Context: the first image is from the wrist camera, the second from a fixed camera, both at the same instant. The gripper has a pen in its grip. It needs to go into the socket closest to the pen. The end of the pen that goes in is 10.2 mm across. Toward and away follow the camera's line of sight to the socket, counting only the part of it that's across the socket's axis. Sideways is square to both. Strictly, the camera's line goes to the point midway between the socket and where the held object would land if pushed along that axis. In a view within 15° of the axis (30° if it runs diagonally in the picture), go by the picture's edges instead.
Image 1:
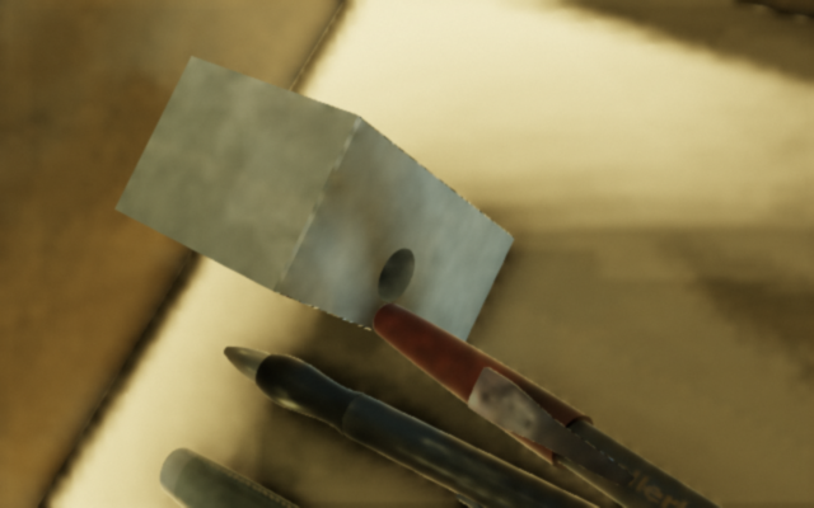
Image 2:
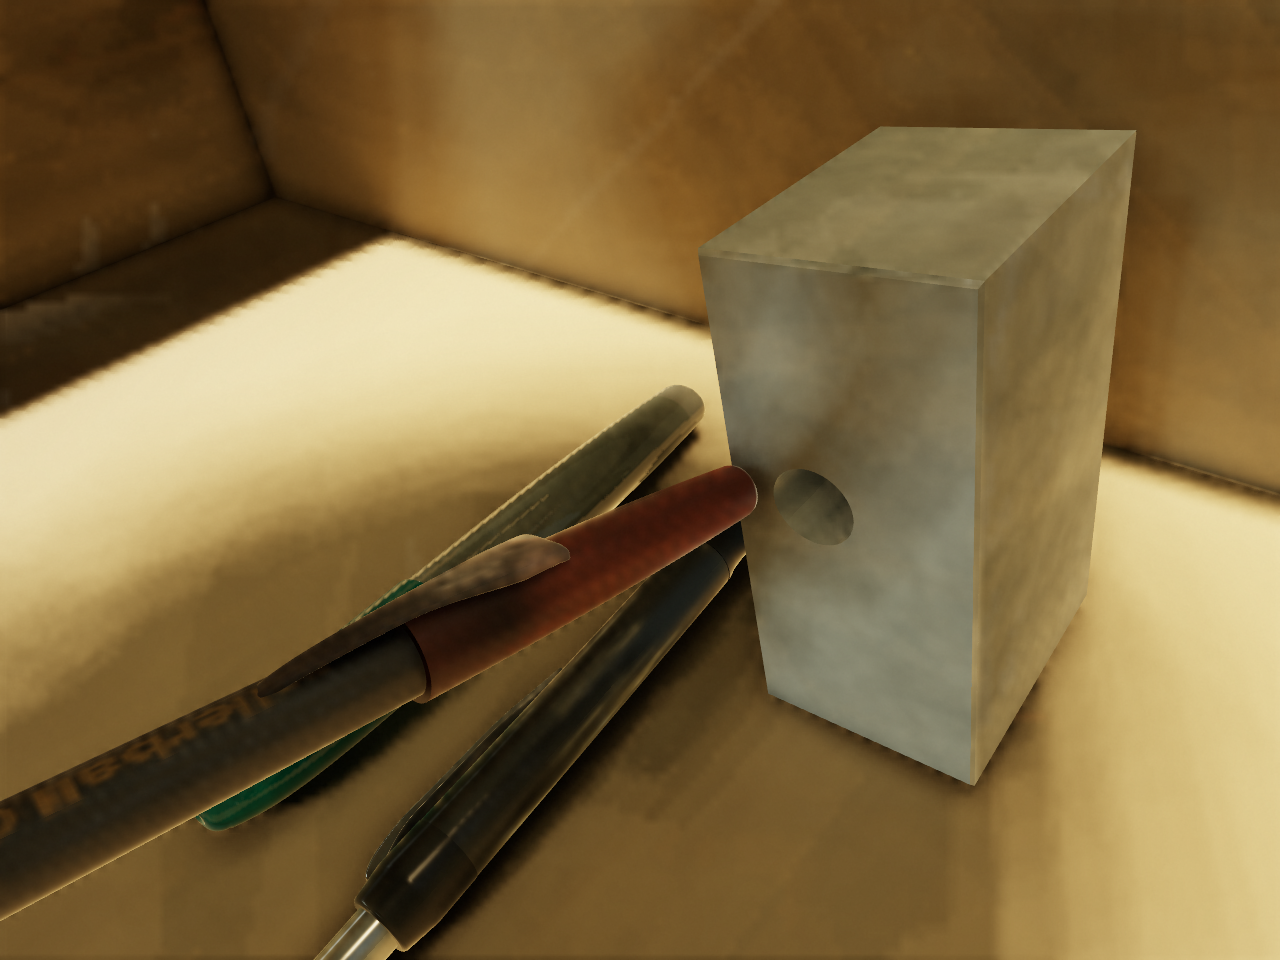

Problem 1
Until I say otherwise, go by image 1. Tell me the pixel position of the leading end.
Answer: (385, 317)

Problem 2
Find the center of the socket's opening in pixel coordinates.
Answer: (396, 275)

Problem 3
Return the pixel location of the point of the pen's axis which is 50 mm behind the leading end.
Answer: (551, 427)

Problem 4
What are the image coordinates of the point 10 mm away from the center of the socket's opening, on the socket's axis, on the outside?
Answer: (432, 291)

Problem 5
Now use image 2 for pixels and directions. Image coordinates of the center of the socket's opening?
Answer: (812, 507)

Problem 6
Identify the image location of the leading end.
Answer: (738, 489)

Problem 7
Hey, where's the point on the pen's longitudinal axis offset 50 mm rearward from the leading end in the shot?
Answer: (445, 636)

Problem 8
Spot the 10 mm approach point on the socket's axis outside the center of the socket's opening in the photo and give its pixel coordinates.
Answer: (774, 548)

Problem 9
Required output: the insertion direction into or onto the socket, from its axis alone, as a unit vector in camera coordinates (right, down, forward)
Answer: [0.63, -0.53, 0.57]

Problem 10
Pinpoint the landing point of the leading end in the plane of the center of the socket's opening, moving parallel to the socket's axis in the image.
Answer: (753, 474)

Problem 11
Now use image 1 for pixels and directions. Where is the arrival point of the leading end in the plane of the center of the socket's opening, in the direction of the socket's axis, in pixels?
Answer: (372, 311)

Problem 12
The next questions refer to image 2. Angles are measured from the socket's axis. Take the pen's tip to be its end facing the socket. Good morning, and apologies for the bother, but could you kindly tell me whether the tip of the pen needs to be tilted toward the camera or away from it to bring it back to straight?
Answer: Toward

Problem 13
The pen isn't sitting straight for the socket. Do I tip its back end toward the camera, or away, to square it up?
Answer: Away

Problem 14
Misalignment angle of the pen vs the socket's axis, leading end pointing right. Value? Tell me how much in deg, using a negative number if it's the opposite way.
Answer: +12

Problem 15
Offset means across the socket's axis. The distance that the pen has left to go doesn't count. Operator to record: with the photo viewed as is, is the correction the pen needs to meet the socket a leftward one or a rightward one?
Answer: Rightward

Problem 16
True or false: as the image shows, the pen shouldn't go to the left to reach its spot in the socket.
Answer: True

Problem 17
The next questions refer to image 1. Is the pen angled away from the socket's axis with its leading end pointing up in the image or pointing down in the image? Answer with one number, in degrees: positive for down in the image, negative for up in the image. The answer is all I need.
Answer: -5
